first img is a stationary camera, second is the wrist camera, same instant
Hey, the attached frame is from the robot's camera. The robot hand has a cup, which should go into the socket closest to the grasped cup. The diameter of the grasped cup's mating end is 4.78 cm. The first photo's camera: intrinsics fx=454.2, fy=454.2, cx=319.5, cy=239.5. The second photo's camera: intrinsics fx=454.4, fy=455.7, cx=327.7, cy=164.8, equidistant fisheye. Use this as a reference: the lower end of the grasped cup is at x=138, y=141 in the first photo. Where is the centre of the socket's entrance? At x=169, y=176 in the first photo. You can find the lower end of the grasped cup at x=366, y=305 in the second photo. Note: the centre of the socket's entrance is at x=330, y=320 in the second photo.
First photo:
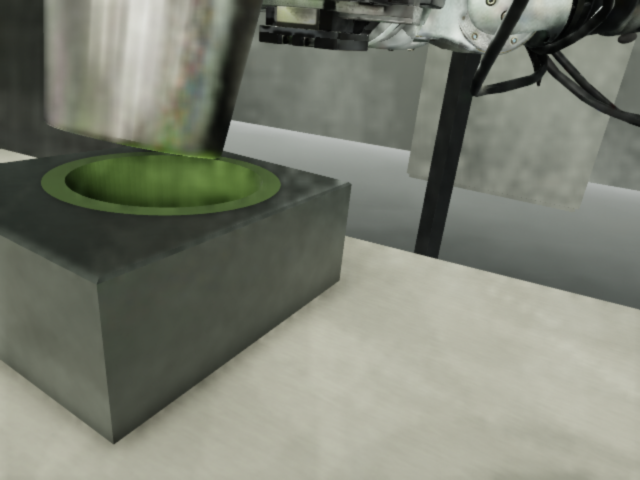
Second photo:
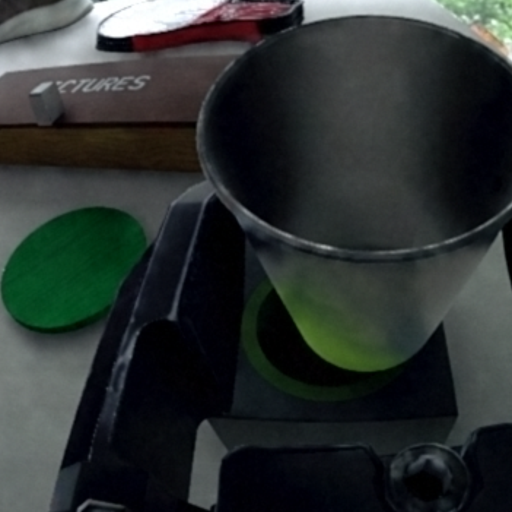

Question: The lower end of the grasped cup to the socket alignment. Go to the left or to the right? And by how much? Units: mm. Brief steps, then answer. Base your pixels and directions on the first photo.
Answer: Leading end at x=138, y=141, socket at x=169, y=176
Gap along the axis ≈ 7.4 mm
Pushed straight in, it lands at x=140, y=168
Its miss has a component of 29.2 px to the left
Scale that way ≈ 3.9 px/mm
Offset = 29.2 / 3.9 = 7.5 mm
Answer: 7.5 mm right
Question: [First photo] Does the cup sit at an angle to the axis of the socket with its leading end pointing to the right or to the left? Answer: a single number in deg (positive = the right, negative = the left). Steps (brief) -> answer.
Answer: Leading end at x=138, y=141
30 mm back along its center line: x=154, y=26
If it were straight, that would be at x=131, y=19
The difference has a component of 23.1 px to the right
At about 4.26 px/mm, that's 23.1 / 4.26 = 5.4 mm
Its upper end leans asin(5.4 / 30) = 10° that way, so its leading end points to the left
Answer: -10
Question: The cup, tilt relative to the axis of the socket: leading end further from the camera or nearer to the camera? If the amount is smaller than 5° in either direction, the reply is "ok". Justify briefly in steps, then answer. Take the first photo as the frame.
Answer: If it were straight, the cup would be seen about 78° from end-on
It's seen about 86° from end-on
Its upper end leans 86 - 78 = 8° further from the camera, so its leading end points nearer to the camera
Answer: nearer
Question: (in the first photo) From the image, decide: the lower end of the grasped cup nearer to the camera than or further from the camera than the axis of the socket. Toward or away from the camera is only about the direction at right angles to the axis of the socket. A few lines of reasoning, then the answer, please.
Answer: The first photo: leading end at x=138, y=141, socket at x=169, y=176
The second photo: leading end at x=366, y=305, socket at x=330, y=320
Let g be the gap along the axis, d the offset away from the first photo's camera, and s the offset to the right in the first photo
s ≈ -7.5 mm
In the first photo it looks 9.4 mm out along the axis: 0.96 g + 0.27 d + 0.01 s = 9.4
In the second photo it looks 11.5 mm across the axis (right is positive): 0.73 d - 0.68 s = 11.5
Solving: g = 7.4 mm, d = 8.8 mm
Answer: further
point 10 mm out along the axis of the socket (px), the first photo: x=168, y=139
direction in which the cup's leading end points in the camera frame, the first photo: [-0.22, 0.96, 0.19]
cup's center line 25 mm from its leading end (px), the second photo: x=368, y=267
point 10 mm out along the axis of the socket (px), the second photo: x=329, y=301
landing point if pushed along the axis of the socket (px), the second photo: x=366, y=318
